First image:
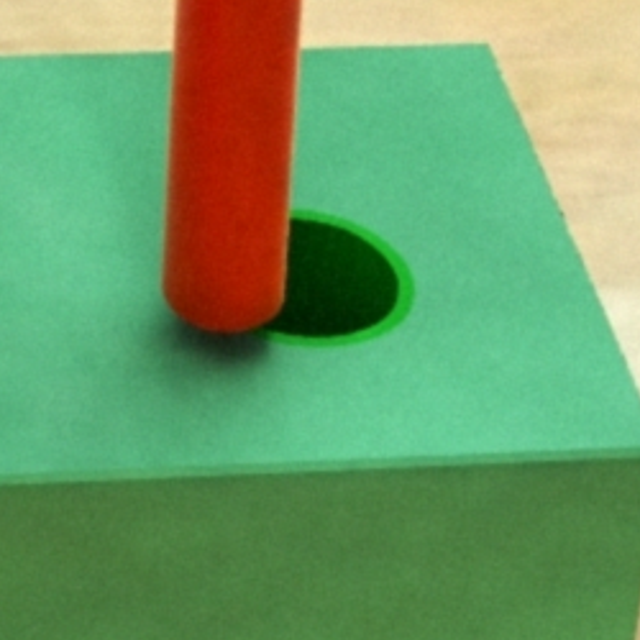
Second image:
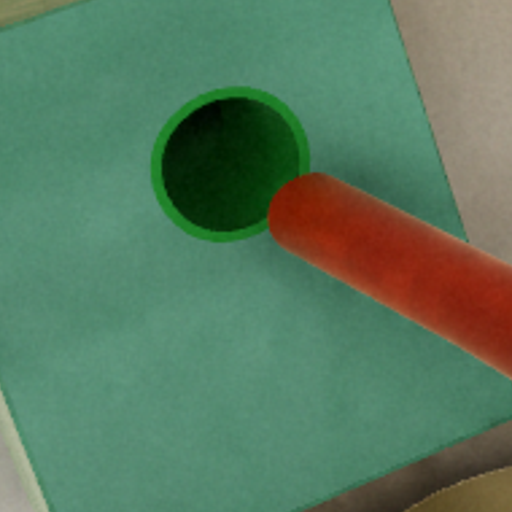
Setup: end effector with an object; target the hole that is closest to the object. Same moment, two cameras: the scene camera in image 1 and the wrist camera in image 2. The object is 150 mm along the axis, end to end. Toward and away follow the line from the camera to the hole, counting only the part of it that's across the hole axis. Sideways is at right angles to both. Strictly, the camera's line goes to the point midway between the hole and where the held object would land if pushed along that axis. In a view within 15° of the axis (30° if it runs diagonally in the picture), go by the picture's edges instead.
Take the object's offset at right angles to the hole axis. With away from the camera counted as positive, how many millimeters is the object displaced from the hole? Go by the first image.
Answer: -7.7 mm
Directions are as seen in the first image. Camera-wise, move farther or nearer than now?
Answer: Farther
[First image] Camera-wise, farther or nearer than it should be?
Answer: Nearer
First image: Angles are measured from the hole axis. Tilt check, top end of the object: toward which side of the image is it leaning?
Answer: Left
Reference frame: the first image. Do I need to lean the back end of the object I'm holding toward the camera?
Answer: No.
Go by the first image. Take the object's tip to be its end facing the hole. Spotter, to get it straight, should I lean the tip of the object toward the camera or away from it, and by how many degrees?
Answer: Toward the camera, 6°
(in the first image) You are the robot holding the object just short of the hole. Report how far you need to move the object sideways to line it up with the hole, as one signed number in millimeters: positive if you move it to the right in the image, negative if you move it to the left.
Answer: +5.7 mm
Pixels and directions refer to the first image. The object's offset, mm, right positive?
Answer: -5.7 mm
